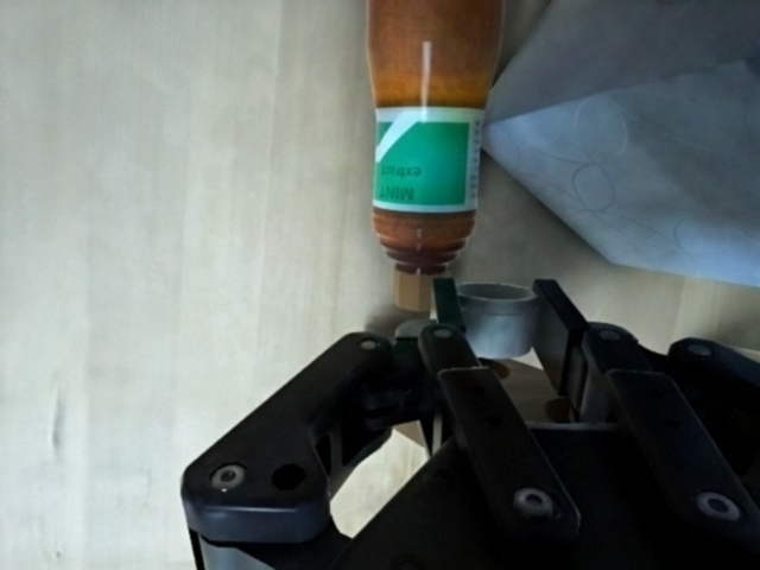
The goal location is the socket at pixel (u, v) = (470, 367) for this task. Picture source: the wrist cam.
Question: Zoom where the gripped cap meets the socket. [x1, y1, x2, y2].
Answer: [340, 240, 590, 490]
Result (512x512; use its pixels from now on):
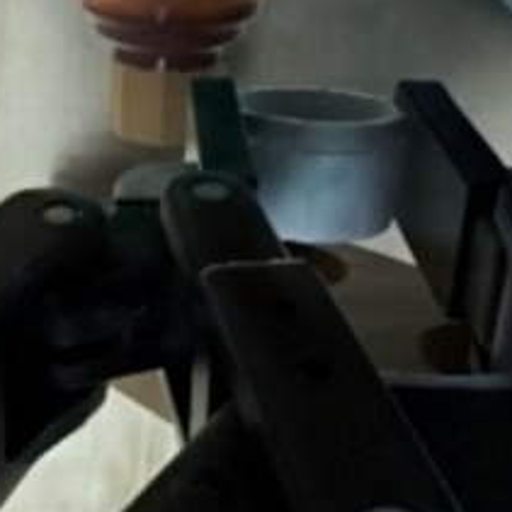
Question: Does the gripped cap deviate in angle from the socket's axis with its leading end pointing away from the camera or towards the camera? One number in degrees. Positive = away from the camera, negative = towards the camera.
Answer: +1
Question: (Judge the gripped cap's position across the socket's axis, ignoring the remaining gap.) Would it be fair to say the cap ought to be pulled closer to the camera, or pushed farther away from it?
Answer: pushed
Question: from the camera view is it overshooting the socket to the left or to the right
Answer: to the right
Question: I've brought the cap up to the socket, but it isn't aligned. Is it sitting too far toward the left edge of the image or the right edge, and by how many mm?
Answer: The right edge, 6.0 mm
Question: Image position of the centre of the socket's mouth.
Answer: [267, 261]
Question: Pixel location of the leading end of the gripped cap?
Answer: [304, 219]
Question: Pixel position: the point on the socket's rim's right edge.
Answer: [349, 269]
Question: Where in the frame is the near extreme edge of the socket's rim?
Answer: [263, 289]
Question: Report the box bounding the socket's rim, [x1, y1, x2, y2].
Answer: [187, 236, 349, 290]
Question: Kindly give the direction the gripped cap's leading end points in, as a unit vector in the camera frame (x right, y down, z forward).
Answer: [-0.02, 0.98, 0.19]
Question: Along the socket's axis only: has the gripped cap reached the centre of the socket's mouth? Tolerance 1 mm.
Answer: No
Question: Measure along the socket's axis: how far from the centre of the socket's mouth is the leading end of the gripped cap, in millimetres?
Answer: 14.5 mm
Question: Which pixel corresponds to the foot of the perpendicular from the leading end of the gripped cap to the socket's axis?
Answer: [272, 187]
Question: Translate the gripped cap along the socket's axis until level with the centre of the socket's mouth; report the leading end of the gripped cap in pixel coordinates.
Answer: [298, 301]
